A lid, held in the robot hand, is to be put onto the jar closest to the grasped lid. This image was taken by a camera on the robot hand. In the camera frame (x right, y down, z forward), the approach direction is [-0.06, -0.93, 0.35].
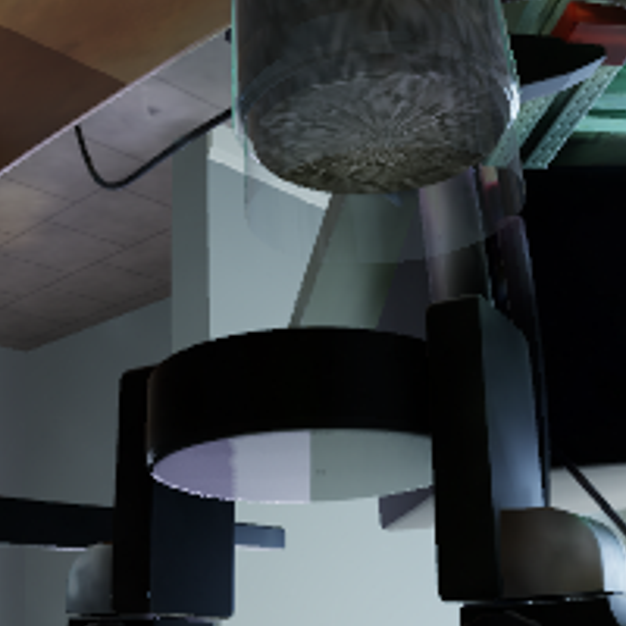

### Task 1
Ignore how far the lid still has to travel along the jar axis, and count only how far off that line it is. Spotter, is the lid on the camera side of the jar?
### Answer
No

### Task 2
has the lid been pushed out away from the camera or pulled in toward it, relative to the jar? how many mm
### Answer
pushed out away from the camera, 6.5 mm

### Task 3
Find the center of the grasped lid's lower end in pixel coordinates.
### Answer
(308, 387)

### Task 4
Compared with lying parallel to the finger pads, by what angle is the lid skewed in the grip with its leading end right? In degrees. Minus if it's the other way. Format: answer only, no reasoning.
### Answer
-2

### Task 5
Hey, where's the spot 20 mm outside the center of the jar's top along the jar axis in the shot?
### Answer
(392, 265)

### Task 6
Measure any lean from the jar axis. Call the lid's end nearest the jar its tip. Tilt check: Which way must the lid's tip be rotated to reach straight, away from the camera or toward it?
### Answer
The tip must be rotated 6° toward the camera.

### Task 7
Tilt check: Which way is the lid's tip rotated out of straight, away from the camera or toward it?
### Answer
The tip is rotated 6° away from the camera.

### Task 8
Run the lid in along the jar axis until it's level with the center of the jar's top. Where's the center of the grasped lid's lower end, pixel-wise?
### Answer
(295, 166)

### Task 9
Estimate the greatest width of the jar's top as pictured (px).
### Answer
254

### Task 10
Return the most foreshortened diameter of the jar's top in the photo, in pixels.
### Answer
123

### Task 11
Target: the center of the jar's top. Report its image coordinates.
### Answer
(379, 140)

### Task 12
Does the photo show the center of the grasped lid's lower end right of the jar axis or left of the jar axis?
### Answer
Left

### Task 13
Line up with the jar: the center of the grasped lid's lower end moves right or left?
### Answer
Right

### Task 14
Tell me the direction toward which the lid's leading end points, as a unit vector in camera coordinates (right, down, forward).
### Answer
[-0.04, -0.89, 0.45]

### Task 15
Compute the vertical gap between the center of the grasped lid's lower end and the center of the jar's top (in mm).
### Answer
34.9
